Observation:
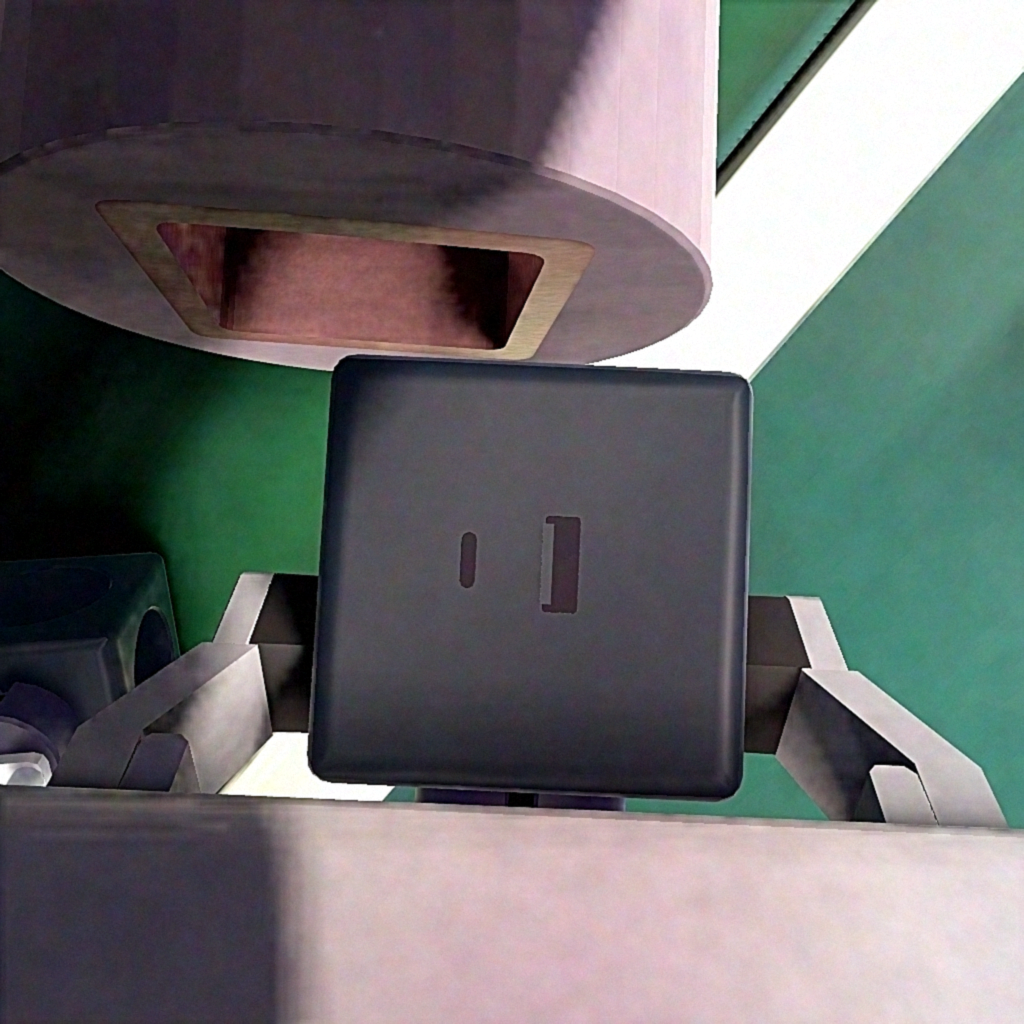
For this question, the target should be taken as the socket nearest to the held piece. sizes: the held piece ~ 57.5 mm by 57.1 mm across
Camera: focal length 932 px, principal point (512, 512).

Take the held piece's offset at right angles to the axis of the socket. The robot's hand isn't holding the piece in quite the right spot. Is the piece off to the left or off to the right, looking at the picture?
It's off to the right.
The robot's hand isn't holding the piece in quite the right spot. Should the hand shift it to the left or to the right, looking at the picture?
It should shift it to the left.
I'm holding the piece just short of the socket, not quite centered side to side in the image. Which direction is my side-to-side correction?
Leftward.
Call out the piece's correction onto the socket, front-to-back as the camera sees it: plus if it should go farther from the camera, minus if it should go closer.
+14.9 mm
